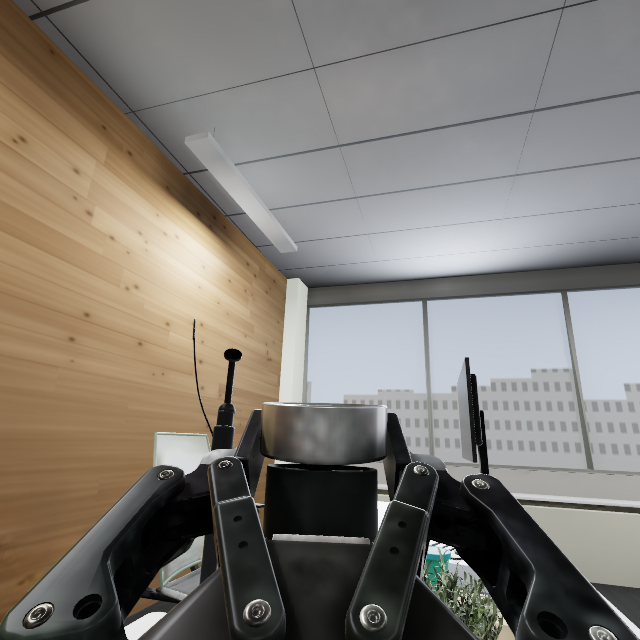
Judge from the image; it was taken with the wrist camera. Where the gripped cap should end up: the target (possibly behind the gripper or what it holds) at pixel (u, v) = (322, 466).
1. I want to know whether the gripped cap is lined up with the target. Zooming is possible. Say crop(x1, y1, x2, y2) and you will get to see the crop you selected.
crop(220, 320, 460, 560)
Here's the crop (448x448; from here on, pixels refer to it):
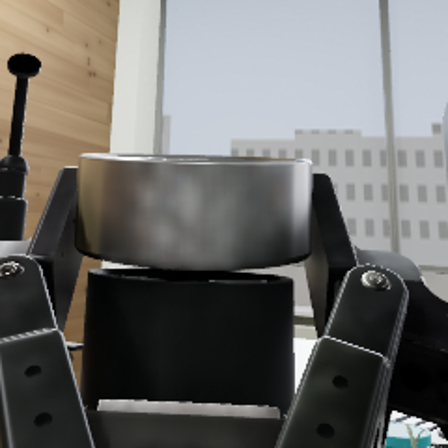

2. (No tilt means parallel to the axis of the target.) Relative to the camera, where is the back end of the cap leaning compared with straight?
Toward the camera

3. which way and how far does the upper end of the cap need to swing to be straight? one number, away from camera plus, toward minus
+6°

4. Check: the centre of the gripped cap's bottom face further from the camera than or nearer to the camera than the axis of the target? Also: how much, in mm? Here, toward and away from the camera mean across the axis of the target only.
Hard to tell from this view: somewhere between 12 mm nearer and 18 mm further. A closer look or another angle would help.

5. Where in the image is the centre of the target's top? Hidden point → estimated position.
[190, 274]

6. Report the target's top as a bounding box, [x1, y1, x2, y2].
[88, 267, 294, 282]

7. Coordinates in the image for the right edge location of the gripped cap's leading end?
[311, 254]

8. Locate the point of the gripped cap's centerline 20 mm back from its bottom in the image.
[195, 165]

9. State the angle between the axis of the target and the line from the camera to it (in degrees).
87°

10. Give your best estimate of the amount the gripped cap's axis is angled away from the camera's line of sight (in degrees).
82°

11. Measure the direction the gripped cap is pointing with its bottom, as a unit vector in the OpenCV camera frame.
[-0.03, 0.98, -0.19]

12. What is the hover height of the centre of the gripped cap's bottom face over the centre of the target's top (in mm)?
5 mm

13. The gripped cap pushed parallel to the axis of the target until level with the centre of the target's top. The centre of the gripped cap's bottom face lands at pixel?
[192, 274]
